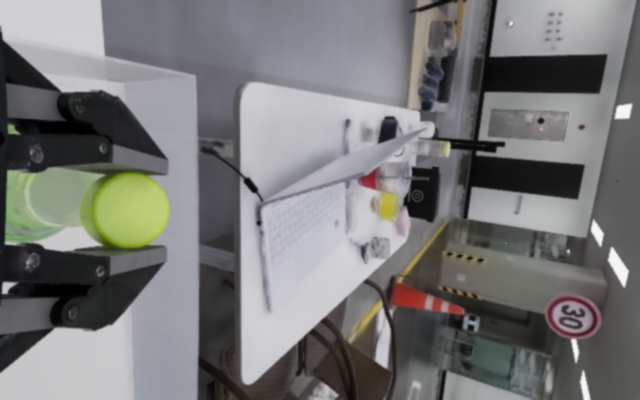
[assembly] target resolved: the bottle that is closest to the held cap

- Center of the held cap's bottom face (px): (121, 210)
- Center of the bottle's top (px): (79, 196)
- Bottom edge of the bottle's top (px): (69, 227)
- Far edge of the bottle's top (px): (107, 203)
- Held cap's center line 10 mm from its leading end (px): (132, 210)
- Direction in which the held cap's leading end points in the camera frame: [-0.76, 0.02, 0.65]
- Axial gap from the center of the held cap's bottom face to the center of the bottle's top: 19 mm
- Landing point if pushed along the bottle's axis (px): (91, 203)
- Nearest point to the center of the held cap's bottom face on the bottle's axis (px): (108, 203)
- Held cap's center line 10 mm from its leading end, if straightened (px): (138, 214)
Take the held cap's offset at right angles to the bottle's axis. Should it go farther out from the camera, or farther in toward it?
Farther in toward the camera, 6 mm.
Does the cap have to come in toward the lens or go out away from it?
in
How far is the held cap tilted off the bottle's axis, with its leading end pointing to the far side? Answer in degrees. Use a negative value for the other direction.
16
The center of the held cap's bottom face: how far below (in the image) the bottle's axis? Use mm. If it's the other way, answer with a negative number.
2
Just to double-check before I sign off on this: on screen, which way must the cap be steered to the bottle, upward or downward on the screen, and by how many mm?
Upward, 2 mm
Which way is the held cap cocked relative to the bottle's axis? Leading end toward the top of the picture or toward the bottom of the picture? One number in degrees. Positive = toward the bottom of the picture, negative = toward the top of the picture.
6
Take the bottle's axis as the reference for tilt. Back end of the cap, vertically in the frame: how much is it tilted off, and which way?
6°, up
